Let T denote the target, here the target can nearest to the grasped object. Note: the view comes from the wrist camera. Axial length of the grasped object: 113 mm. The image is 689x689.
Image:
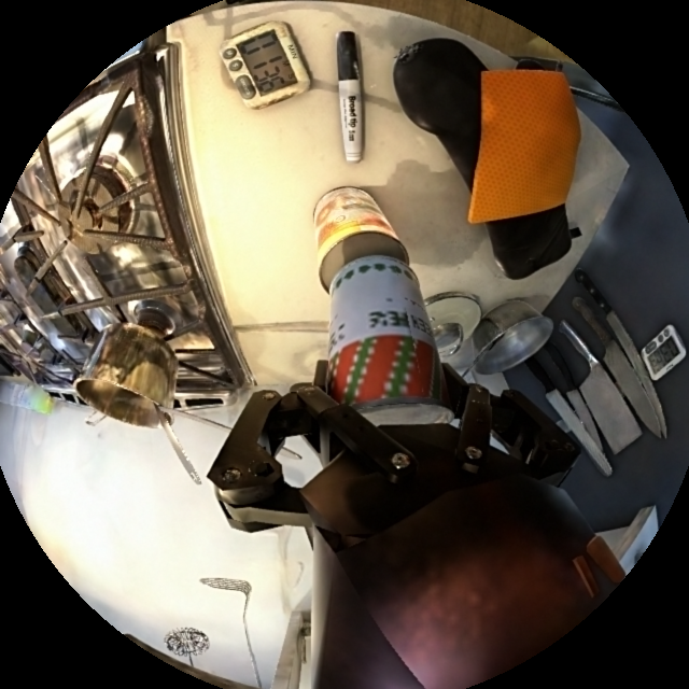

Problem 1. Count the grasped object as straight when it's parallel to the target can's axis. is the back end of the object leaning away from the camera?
no
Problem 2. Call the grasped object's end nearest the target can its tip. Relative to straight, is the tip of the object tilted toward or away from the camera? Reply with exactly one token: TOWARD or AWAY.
AWAY
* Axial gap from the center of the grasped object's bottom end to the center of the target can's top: 9.2 mm
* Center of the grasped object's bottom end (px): (375, 292)
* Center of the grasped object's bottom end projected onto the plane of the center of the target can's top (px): (372, 285)
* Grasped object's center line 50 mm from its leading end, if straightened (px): (390, 340)
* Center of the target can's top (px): (365, 272)
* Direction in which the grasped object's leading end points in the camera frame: [0.00, -0.80, 0.60]
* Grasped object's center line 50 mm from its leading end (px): (381, 340)
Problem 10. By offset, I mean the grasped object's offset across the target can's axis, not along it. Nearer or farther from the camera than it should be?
farther
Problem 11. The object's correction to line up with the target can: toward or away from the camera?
Toward
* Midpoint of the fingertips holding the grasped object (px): (381, 370)
